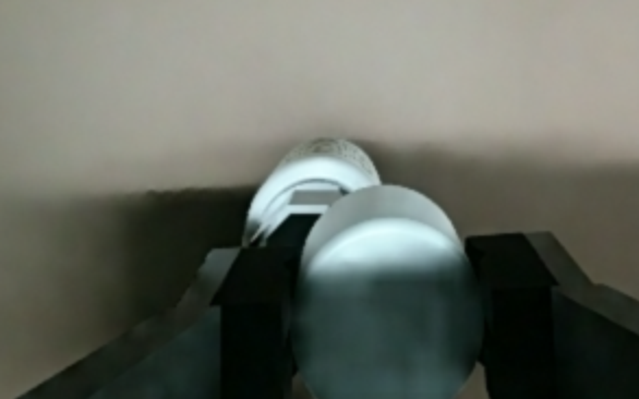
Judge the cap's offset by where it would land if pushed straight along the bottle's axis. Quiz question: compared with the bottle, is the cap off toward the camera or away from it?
Toward it
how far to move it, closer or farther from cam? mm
farther, 2 mm
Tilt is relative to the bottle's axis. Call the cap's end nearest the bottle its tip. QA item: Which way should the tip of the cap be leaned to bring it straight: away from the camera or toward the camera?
The tip should be leaned 9° away from the camera.
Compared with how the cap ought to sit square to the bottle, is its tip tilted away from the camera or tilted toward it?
Toward it
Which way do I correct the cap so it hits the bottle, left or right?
left
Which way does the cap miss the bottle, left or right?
right
